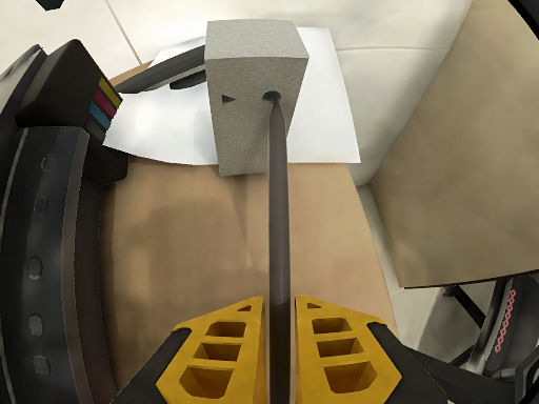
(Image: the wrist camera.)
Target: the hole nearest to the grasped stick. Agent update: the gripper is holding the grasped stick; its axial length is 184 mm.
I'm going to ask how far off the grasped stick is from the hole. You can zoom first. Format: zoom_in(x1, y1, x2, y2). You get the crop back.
zoom_in(230, 60, 340, 170)
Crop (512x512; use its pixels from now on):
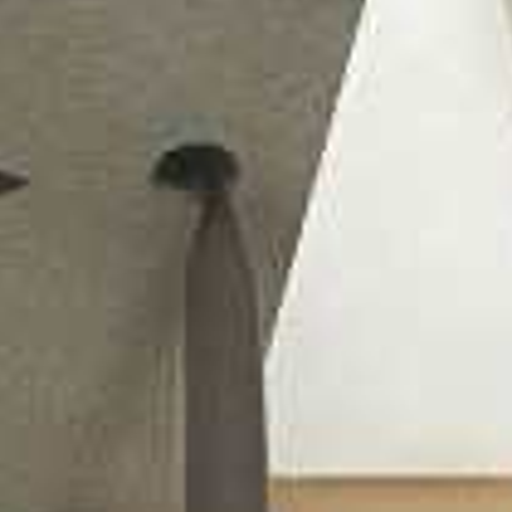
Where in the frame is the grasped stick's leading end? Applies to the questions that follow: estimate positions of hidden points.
[216, 176]
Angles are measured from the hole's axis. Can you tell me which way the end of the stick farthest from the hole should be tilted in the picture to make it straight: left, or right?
Right
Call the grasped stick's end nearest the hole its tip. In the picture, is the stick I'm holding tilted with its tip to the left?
No
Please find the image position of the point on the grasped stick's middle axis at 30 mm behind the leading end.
[222, 413]
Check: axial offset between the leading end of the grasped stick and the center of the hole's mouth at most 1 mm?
Yes
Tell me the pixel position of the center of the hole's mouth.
[194, 175]
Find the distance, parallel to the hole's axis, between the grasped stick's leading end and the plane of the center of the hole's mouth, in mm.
0.2 mm
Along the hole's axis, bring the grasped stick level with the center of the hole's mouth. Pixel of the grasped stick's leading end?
[216, 175]
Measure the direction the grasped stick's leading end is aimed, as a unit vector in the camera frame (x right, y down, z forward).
[-0.01, -0.96, 0.29]
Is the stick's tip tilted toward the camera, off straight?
Yes.
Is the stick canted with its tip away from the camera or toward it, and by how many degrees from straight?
Tip toward the camera, 2.8°
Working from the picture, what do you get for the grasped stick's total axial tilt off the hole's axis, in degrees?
8.7 degrees
